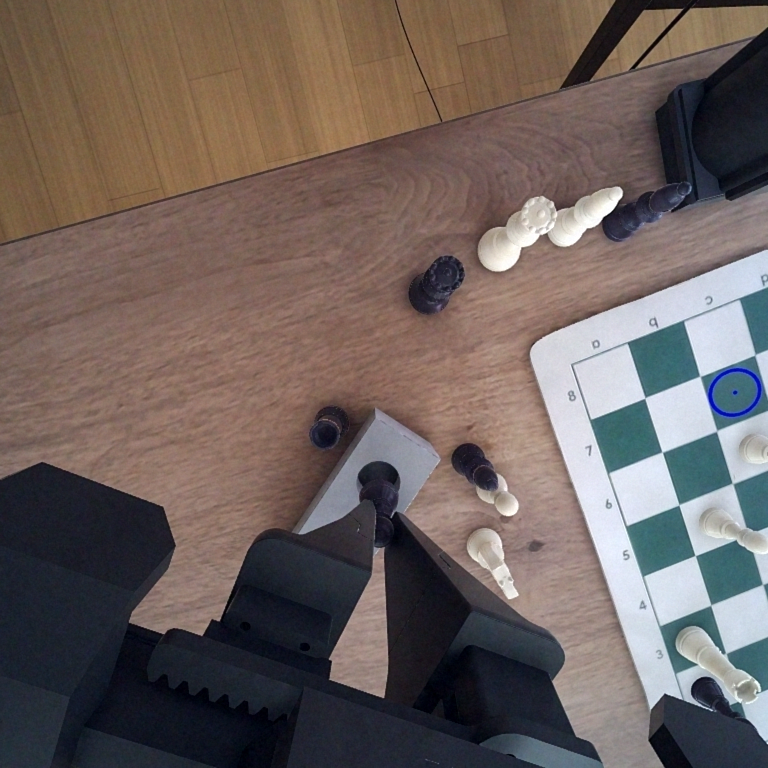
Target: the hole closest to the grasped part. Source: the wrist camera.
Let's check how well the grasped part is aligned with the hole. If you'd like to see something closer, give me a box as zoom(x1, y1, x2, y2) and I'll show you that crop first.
zoom(300, 420, 450, 570)
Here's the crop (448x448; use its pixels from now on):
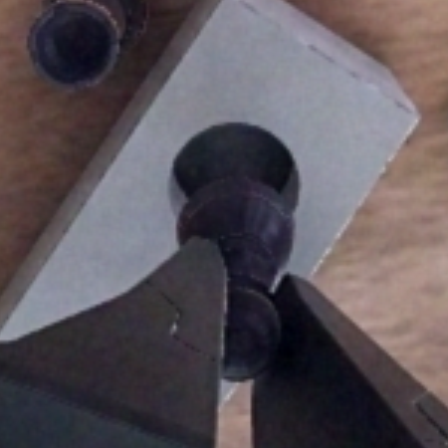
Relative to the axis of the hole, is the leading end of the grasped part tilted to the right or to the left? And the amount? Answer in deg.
1.3 degrees right
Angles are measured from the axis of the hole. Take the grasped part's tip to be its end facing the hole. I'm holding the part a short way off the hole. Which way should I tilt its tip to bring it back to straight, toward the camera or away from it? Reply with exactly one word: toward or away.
away
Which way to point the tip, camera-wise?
Away from the camera.
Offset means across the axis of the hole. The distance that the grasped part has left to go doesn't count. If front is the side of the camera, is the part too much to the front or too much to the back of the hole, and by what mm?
Too much to the back, 1.8 mm.
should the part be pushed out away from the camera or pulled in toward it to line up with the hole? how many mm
pulled in toward the camera, 1.8 mm
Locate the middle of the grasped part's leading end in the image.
[235, 231]
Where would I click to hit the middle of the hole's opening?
[234, 187]
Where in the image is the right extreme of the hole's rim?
[300, 183]
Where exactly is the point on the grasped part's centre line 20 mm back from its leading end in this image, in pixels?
[236, 308]
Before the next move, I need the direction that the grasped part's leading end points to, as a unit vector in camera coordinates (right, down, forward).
[-0.02, -0.24, 0.97]
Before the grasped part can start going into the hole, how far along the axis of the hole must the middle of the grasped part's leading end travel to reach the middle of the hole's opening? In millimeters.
15.0 mm
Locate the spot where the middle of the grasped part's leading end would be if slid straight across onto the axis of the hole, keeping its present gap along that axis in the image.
[236, 220]
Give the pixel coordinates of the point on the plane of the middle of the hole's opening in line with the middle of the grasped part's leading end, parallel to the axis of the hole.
[234, 196]
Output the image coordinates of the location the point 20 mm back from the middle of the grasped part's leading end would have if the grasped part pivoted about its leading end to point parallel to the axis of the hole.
[238, 288]
